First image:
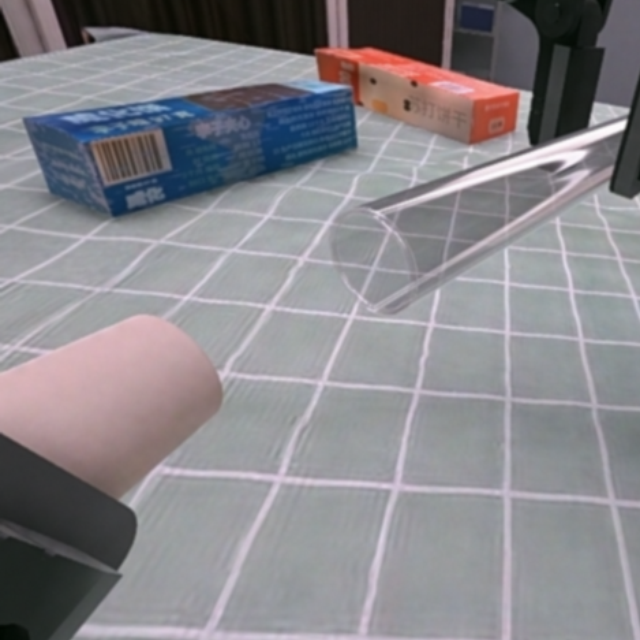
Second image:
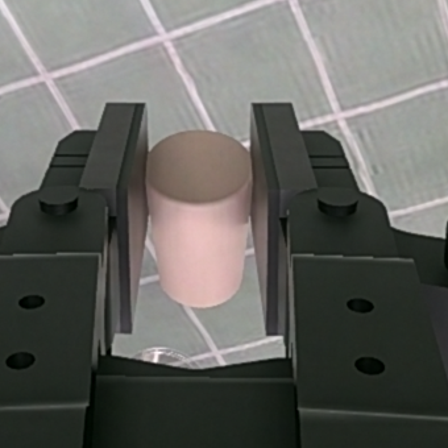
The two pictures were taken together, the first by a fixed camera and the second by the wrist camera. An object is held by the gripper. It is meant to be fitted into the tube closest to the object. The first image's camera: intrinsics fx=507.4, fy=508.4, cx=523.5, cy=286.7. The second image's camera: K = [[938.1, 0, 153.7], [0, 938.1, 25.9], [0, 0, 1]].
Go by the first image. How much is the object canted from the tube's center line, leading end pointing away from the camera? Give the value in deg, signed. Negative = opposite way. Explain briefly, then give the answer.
If it were straight, the object would be seen about 73° from end-on
It's seen about 64° from end-on
Its back end leans 73 - 64 = 9° towards the camera, so its leading end points away from the camera
Final answer: 9
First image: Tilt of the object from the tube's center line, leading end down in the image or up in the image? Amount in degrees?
7° up
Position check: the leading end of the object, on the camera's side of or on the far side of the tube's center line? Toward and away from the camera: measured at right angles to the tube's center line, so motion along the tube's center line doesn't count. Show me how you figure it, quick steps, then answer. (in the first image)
The first image: leading end at (176, 365), tube at (368, 264)
The second image: leading end at (200, 275), tube at (164, 388)
Let g be the gap along the axis, d the offset away from the first image's camera, and s the offset downward in the first image
s ≈ 1.3 mm
In the first image it looks 26.7 mm out along the axis: 0.79 g + 0.61 d - 0.01 s = 26.7
In the second image it looks 1.0 mm across the axis (right is positive): 0.63 d - 0.78 s = 1.0
Solving: g = 31.3 mm, d = 3.2 mm
Final answer: Far side
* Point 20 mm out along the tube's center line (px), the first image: (262, 314)
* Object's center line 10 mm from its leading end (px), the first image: (94, 418)
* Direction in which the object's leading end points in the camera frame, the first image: [0.33, -0.44, 0.83]
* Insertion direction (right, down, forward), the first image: [0.51, -0.38, 0.77]
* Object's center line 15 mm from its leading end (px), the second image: (199, 218)
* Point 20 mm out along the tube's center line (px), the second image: (181, 325)
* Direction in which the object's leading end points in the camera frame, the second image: [0.04, 0.82, 0.57]
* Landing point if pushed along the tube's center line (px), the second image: (172, 376)
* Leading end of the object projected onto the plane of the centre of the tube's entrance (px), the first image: (362, 276)
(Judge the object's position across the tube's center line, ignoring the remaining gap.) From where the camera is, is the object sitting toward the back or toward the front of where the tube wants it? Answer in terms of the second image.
back
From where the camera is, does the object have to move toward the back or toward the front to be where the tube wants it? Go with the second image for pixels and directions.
front
